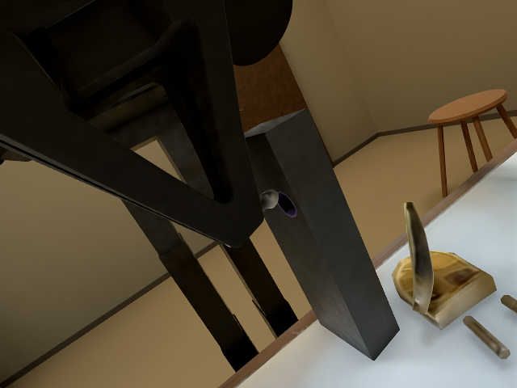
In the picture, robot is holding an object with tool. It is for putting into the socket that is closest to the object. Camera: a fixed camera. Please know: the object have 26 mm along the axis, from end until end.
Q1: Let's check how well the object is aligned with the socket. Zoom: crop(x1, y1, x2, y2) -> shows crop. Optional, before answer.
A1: crop(220, 130, 320, 230)
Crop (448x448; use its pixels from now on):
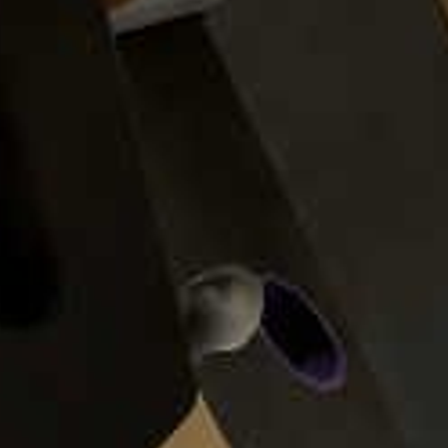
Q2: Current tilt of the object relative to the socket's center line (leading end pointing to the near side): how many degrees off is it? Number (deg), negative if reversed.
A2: -7
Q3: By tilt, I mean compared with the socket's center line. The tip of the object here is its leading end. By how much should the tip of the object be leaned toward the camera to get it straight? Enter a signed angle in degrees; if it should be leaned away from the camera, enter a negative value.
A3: 7°
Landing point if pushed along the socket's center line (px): [268, 265]
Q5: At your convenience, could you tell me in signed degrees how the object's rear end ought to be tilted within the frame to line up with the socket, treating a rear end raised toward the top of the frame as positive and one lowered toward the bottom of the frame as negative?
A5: +11°
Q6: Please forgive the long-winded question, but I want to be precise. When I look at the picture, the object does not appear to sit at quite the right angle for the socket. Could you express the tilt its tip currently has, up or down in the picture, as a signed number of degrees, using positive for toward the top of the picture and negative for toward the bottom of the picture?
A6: +11°
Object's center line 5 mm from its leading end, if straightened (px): [199, 314]
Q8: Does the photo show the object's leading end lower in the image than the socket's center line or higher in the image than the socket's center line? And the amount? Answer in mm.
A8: Higher, 6 mm
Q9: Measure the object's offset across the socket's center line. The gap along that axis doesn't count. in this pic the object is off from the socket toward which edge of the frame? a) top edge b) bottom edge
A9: a
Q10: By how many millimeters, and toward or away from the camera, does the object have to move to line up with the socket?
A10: 3 mm away from the camera.
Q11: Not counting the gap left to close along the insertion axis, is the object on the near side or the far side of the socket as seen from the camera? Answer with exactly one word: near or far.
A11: near
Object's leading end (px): [245, 282]
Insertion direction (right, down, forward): [0.76, -0.52, 0.38]
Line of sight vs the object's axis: 59°
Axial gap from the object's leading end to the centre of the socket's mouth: 3 mm
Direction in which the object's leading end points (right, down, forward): [0.61, -0.63, 0.48]
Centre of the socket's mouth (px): [295, 332]
